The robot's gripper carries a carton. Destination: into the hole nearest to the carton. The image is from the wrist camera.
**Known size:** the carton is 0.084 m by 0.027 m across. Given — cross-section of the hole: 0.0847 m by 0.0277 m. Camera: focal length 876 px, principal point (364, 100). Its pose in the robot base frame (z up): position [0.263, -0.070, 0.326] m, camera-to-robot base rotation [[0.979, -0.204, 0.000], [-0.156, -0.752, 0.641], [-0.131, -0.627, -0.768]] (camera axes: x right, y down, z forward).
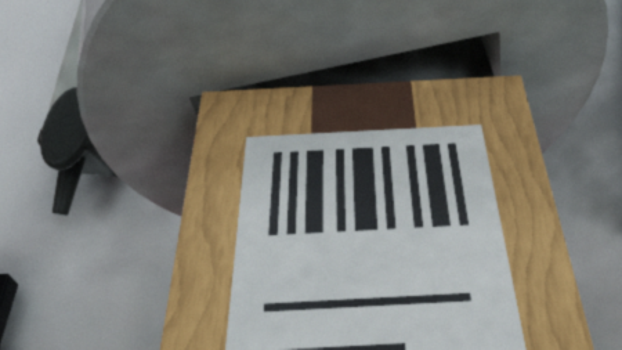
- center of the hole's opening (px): (351, 97)
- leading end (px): (363, 121)
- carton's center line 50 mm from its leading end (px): (370, 267)
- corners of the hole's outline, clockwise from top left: (188, 97), (499, 31), (501, 97), (216, 157)
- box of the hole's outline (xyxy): [188, 31, 501, 157]
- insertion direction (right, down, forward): [-0.16, -0.75, 0.64]
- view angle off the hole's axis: 50 degrees
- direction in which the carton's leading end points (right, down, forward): [-0.03, -0.65, 0.76]
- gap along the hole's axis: 8.8 mm
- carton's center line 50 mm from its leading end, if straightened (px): (396, 283)
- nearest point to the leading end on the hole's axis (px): (356, 121)
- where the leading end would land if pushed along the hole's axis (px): (358, 96)
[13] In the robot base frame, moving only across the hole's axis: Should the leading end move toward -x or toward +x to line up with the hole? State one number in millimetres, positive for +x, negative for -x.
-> -1.9
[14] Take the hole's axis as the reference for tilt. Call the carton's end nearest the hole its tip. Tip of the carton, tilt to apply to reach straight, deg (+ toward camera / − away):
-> 9°
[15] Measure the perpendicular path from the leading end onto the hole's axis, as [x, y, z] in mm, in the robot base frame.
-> [-1.9, 0.0, 0.4]
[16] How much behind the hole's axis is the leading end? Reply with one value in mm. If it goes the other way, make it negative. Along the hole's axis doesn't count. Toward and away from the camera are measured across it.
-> 0.3
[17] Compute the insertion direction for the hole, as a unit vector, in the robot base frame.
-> [0.00, 1.00, 0.00]
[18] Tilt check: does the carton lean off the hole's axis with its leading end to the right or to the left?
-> right
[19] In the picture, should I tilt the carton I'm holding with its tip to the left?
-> Yes
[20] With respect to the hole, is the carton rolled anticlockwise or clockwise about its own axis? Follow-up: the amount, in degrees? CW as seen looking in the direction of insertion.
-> clockwise, 6 degrees
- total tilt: 11 degrees
